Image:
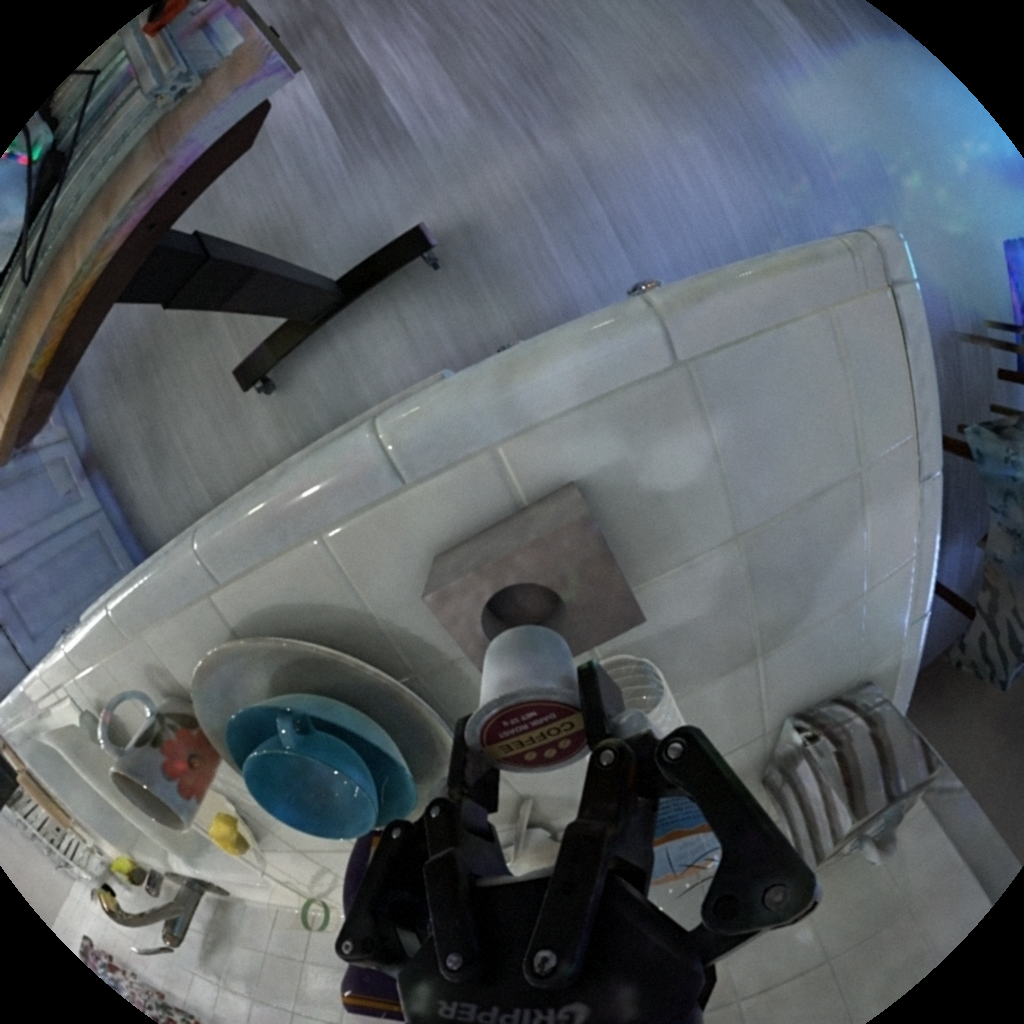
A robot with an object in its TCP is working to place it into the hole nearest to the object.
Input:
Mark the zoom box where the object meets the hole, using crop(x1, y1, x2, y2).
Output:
crop(400, 520, 640, 760)
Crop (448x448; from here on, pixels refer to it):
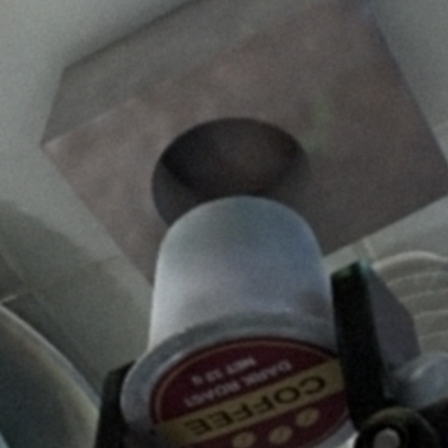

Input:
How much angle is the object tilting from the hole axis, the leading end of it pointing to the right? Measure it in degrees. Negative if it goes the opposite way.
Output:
-1

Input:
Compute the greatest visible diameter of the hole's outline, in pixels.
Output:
163 px

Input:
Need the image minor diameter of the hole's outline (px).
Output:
132 px

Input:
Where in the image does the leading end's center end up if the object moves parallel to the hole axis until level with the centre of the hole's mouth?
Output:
[233, 206]

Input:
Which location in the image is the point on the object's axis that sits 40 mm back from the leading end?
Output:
[252, 383]

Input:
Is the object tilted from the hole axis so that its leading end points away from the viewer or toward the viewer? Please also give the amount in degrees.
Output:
Toward, 2°

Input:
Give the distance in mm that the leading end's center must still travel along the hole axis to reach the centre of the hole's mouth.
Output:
20 mm

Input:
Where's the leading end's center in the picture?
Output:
[238, 255]

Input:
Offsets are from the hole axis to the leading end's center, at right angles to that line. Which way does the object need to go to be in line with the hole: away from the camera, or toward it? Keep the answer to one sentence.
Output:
It needs to go toward the camera.

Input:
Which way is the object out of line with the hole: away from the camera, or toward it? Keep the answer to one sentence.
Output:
It is out of line away from the camera.

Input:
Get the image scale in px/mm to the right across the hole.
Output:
3.9

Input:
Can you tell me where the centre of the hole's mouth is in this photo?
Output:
[233, 187]

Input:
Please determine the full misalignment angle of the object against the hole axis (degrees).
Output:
2°
